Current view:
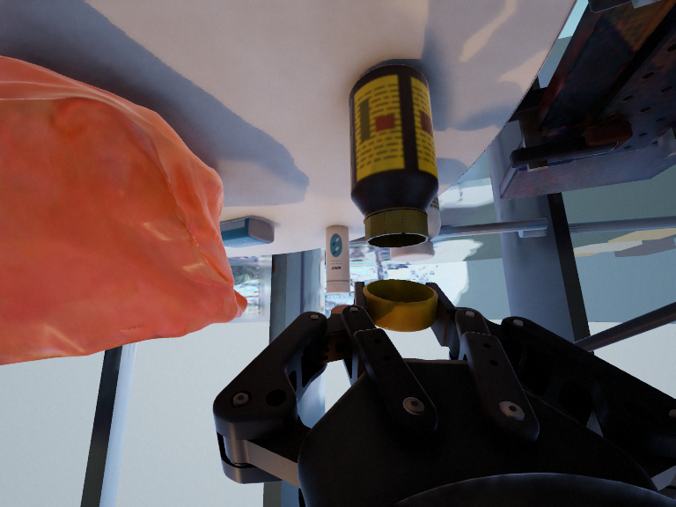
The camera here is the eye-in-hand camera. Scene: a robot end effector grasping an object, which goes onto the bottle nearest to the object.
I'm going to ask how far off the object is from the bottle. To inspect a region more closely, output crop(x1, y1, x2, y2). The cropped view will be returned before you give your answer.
crop(310, 190, 450, 330)
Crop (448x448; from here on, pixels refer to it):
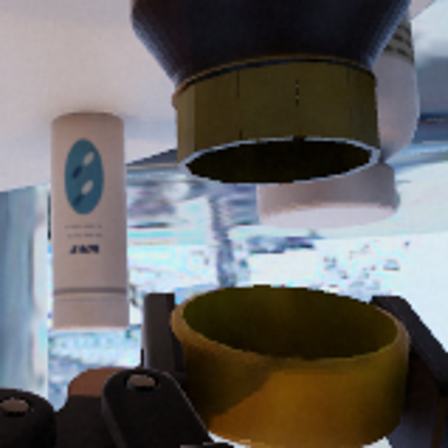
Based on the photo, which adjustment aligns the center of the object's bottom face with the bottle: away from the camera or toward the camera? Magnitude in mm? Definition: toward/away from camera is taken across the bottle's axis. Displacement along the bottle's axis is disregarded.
toward, 4 mm
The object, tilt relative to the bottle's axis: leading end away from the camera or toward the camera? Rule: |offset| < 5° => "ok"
toward
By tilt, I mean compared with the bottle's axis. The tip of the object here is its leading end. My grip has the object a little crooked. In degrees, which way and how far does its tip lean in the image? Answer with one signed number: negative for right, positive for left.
-6.9°
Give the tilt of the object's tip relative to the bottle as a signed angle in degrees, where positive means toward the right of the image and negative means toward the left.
+6.9°
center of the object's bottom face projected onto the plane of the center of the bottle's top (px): (277, 169)
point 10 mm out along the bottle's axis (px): (280, 218)
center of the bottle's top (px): (277, 164)
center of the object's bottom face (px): (286, 316)
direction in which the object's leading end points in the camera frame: [0.01, -0.98, -0.22]
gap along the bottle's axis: 27 mm
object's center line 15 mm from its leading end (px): (281, 393)
